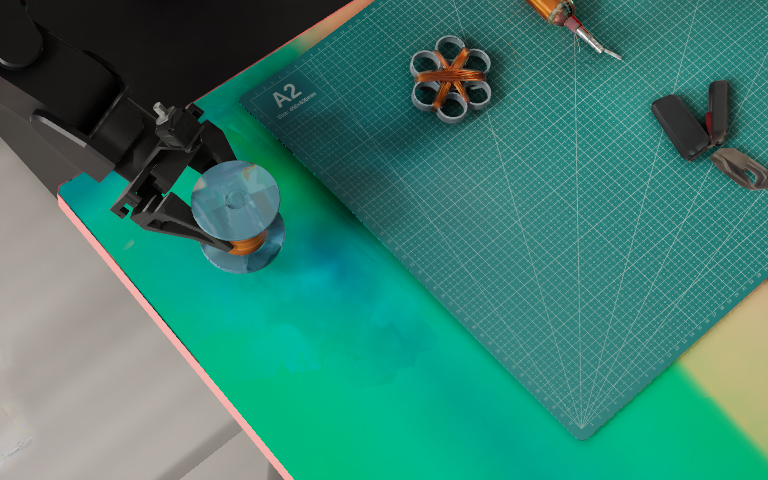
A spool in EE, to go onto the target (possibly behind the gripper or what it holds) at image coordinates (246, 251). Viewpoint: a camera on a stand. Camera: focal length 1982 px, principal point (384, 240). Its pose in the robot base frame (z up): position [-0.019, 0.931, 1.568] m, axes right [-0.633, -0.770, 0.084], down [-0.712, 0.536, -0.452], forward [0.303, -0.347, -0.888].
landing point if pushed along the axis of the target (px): (241, 257)
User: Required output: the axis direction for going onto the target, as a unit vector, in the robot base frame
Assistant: [0.00, 0.00, -1.00]
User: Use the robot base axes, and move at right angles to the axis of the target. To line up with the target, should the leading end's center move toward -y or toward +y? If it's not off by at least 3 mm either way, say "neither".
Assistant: -y
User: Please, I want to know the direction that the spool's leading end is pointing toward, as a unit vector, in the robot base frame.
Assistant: [-0.05, -0.09, -0.99]
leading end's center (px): (242, 235)
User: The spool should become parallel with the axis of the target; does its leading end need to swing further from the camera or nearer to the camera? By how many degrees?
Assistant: 1.2° nearer
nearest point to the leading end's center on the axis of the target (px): (247, 229)
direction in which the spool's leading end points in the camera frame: [0.01, 0.44, 0.90]
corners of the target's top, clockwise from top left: (93, 238), (270, 122), (396, 265), (219, 389)
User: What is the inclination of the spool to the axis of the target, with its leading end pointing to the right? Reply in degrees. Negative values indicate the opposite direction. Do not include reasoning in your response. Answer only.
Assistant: 5.6
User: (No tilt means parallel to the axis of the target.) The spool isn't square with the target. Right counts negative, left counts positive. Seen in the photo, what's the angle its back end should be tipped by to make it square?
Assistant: -5.6°
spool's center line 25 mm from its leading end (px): (240, 222)
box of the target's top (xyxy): [93, 122, 396, 389]
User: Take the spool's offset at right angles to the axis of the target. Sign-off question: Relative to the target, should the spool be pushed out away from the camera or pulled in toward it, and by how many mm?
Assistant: Out away from the camera, 6 mm
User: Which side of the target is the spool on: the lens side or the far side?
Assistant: the lens side
